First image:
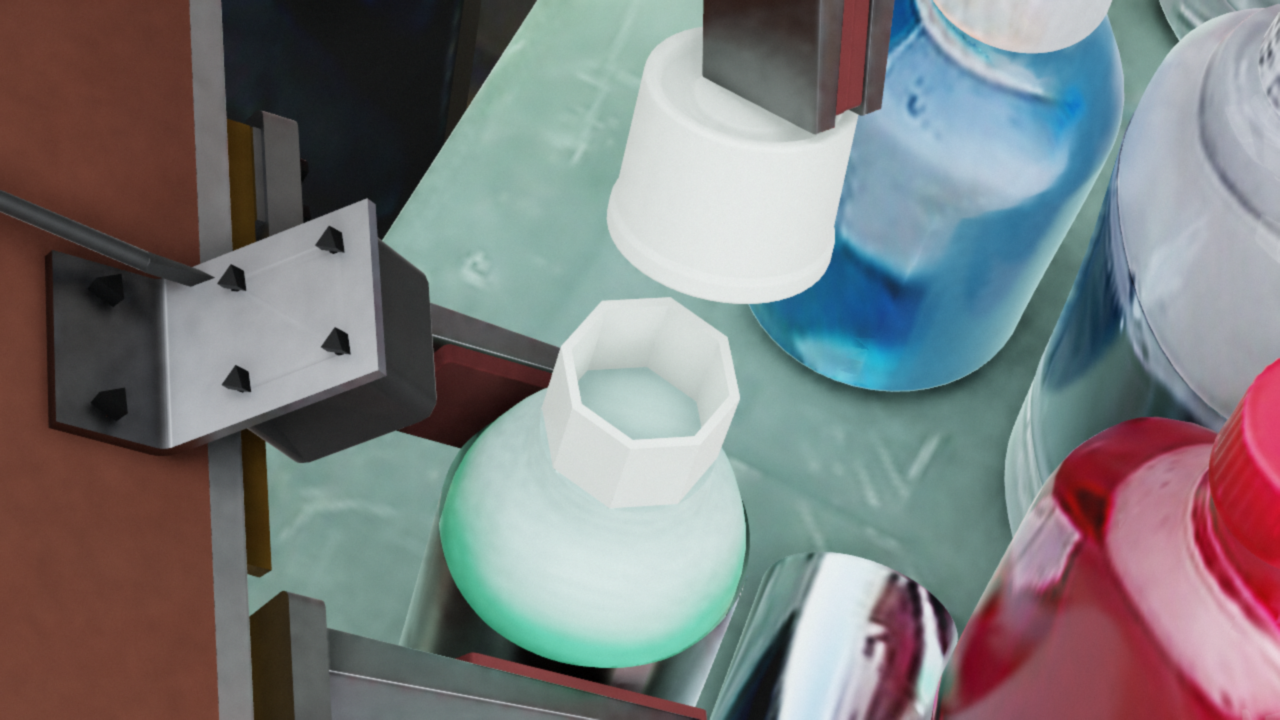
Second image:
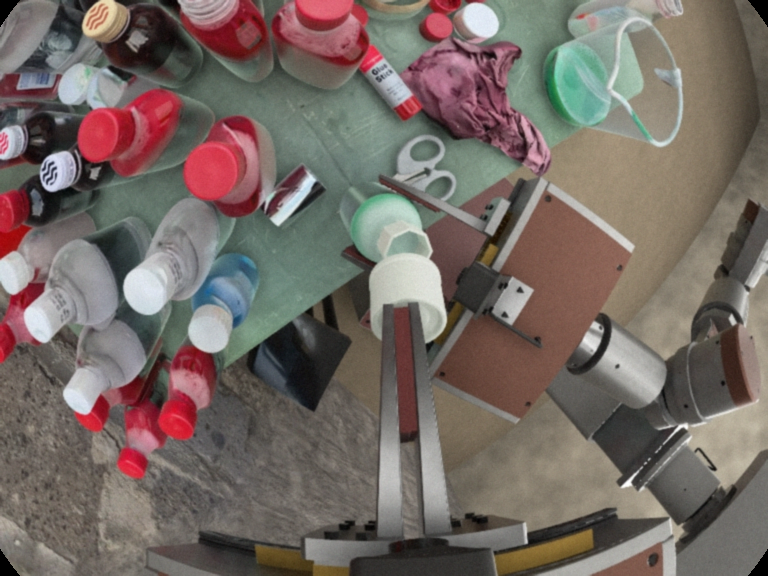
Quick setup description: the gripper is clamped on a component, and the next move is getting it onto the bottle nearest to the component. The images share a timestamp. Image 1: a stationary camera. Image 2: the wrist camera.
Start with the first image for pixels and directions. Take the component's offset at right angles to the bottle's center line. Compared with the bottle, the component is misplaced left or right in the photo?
Right
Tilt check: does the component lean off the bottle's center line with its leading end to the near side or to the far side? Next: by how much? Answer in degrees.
near side, 21 deg
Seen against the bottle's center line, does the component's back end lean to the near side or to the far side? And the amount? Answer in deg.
far side, 21 deg
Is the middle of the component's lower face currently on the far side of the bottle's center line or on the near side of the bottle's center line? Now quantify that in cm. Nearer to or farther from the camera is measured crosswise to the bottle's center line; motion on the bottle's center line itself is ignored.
far side, 0.93 cm
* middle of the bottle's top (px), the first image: (650, 372)
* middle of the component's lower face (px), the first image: (717, 241)
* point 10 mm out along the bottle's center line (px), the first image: (663, 335)
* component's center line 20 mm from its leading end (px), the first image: (744, 121)
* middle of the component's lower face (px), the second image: (404, 279)
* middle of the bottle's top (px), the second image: (408, 252)
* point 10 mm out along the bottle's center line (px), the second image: (415, 259)
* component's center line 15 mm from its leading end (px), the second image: (407, 304)
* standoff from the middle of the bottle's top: 2.25 cm
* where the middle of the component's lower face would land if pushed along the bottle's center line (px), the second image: (391, 261)
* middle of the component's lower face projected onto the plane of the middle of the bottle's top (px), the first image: (687, 326)
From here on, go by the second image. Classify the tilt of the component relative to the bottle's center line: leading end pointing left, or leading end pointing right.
right
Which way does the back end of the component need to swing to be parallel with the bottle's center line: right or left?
right
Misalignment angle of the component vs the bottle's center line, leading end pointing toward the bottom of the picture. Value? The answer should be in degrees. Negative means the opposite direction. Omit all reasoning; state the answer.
-18
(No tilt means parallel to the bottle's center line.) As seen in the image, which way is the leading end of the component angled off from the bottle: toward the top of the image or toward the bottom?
top
